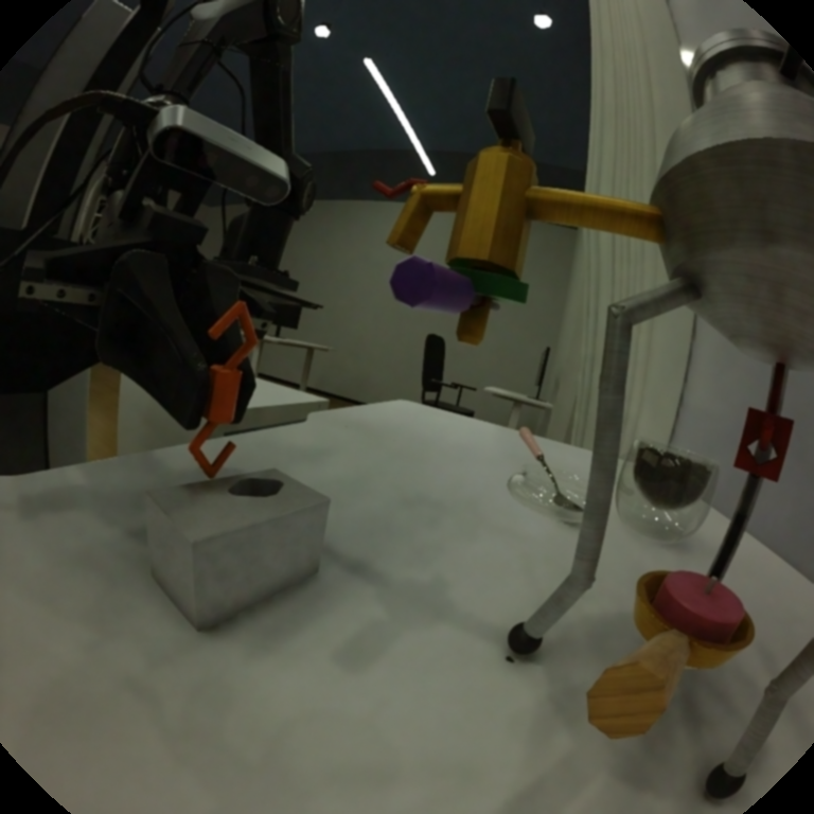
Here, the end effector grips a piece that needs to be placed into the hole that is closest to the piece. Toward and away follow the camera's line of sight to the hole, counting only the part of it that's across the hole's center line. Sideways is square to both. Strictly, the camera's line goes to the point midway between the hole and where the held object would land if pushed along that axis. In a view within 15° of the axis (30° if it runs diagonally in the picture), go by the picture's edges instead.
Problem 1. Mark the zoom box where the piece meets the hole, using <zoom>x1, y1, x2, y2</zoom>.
<zoom>60, 260, 380, 580</zoom>
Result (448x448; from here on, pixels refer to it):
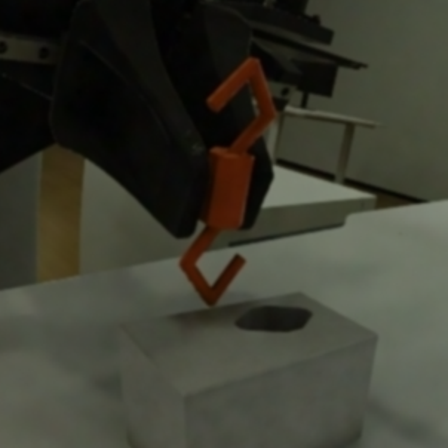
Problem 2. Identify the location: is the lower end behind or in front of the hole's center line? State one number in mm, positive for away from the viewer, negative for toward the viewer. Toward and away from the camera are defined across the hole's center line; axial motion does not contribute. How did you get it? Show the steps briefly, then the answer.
Lower end at (210, 305), hole at (275, 318)
Gap along the axis ≈ 2.4 mm
Pushed straight in, it lands at (209, 313)
Its miss has a component of 2.9 px toward the viewer
Scale that way ≈ 1.52 px/mm
Offset = 2.9 / 1.52 = 1.9 mm
So: -1.9
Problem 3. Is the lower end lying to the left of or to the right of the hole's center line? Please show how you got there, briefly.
Lower end at (210, 305), hole at (275, 318)
Gap along the axis ≈ 2.4 mm
Pushed straight in, it lands at (209, 313)
Its miss has a component of 66.1 px to the left
Scale that way ≈ 3.56 px/mm
Offset = 66.1 / 3.56 = 18.6 mm
So: left
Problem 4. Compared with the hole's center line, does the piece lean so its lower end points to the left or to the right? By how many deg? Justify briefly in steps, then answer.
Lower end at (210, 305)
50 mm back along its center line: (239, 119)
If it were straight, that would be at (233, 117)
The difference has a component of 6.6 px to the right
At about 3.91 px/mm, that's 6.6 / 3.91 = 1.7 mm
Its top leans asin(1.7 / 50) = 2° that way, so its lower end points to the left
So: 2 degrees left
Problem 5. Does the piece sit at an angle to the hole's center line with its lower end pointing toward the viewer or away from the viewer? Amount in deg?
3 degrees away
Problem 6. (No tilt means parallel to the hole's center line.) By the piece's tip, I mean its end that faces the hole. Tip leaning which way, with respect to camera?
Away from the camera.
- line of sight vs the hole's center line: 65 degrees
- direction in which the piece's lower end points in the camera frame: [-0.28, 0.95, 0.16]
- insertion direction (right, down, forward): [-0.23, 0.96, 0.13]
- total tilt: 3 degrees
